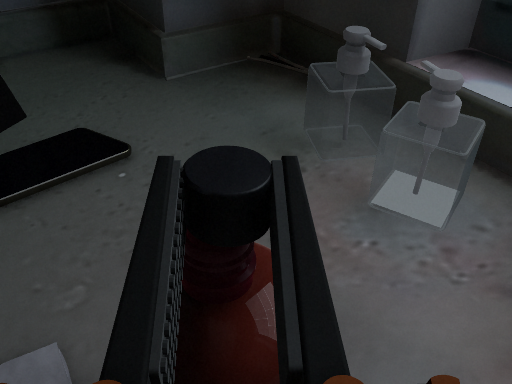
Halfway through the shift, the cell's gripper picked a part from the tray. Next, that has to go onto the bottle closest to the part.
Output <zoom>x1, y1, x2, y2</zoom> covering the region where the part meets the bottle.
<zoom>150, 110, 320, 280</zoom>
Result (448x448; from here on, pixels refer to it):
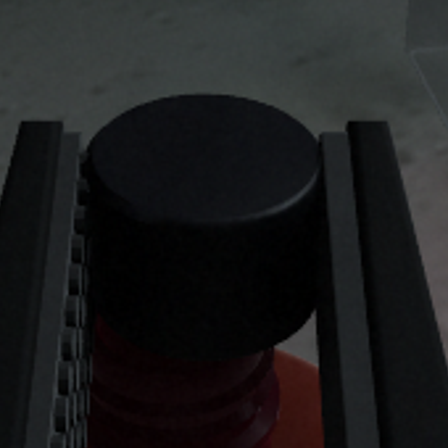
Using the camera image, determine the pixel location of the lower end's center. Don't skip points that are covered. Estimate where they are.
(206, 287)
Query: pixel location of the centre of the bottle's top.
(172, 314)
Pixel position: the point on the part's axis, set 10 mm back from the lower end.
(206, 216)
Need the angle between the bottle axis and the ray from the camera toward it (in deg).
49°
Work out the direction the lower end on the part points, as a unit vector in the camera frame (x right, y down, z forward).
[-0.03, 0.81, 0.59]
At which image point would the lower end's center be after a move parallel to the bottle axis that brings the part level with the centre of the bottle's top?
(207, 324)
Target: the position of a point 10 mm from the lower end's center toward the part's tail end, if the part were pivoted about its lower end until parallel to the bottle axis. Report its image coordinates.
(205, 217)
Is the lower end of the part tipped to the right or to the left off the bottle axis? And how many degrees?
left, 1°
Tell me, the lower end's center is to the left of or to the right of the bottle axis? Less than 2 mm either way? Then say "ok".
right
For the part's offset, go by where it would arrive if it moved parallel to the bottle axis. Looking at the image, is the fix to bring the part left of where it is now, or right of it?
The fix is to bring it left.
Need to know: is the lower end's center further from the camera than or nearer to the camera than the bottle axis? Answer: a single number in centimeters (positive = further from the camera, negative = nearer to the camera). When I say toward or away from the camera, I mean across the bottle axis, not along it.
-0.20
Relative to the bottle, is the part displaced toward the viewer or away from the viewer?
Toward the viewer
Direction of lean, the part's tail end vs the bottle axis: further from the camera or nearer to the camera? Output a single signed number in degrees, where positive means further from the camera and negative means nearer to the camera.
0
